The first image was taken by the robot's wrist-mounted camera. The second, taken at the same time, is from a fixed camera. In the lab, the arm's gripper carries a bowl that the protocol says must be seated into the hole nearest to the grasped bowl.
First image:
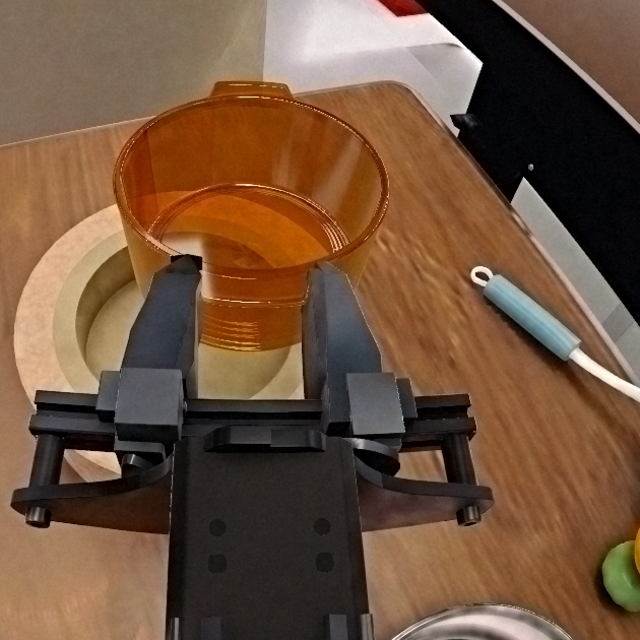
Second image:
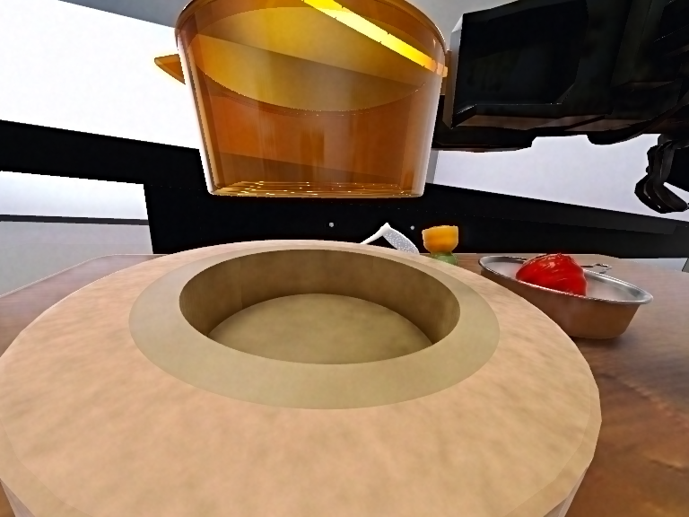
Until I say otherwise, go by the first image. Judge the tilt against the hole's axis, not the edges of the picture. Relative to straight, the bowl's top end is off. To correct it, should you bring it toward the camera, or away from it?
toward

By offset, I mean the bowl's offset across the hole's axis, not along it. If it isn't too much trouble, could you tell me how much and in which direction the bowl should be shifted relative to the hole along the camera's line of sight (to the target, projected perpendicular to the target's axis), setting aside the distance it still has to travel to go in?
6 mm toward the camera

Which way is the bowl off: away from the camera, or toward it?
away

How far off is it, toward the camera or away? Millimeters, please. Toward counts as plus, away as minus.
-6 mm

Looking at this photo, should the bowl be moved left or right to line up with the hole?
It should be moved left.

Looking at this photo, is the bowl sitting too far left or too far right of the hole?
It's sitting too far right.
